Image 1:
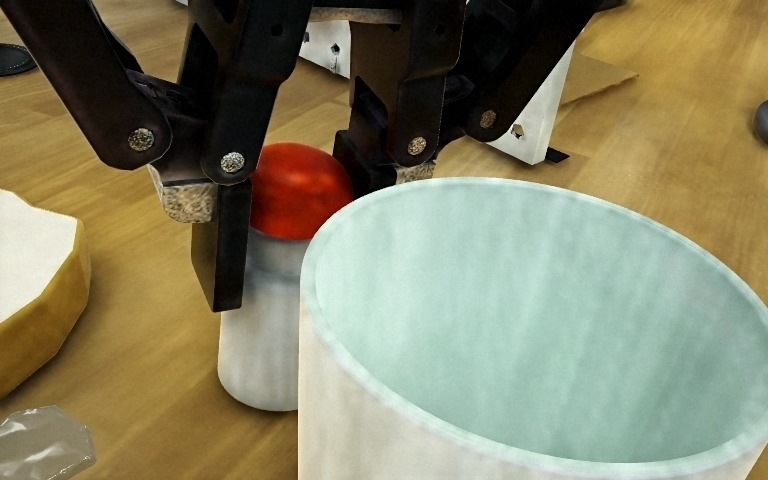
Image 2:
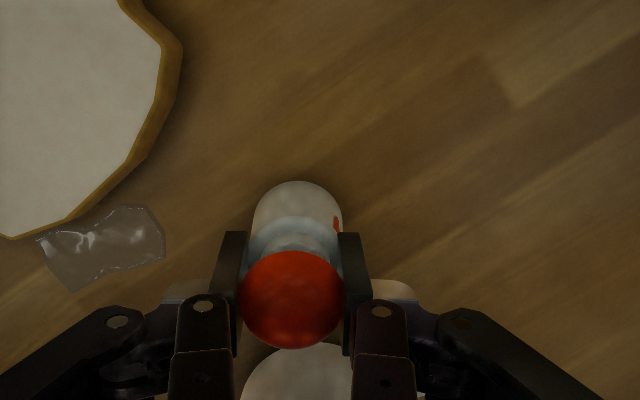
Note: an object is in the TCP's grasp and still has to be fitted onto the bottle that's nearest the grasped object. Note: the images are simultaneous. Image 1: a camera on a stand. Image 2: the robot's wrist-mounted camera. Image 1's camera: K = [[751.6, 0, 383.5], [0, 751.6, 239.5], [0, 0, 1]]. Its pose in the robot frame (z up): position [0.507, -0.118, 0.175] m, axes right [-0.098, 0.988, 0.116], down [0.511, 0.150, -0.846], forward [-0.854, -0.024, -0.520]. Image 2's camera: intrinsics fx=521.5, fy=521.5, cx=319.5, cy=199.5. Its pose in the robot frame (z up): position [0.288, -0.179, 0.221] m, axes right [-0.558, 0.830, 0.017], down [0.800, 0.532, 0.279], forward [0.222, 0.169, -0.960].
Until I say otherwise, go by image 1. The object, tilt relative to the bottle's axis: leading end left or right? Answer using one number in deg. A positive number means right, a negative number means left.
-5
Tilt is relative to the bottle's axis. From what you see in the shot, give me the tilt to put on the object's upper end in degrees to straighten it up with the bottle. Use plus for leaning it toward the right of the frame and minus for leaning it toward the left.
-5°
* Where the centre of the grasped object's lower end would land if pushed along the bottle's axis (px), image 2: [293, 284]
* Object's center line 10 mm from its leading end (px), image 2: [291, 315]
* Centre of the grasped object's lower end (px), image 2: [292, 293]
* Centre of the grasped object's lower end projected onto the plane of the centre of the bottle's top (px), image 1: [290, 223]
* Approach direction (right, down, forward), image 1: [-0.12, 0.85, 0.52]
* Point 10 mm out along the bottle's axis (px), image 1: [290, 183]
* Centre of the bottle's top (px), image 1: [287, 218]
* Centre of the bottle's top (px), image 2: [294, 277]
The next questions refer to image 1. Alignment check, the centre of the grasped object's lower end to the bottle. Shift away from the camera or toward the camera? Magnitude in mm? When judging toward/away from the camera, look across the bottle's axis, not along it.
Away, 2.3 mm
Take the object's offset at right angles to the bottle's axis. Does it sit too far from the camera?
No.
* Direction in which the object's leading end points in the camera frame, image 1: [-0.20, 0.76, 0.61]
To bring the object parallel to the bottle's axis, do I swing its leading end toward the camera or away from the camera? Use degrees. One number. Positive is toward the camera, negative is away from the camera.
+7
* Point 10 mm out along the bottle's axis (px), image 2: [293, 292]
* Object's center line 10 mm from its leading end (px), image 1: [296, 168]
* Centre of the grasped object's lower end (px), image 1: [291, 202]
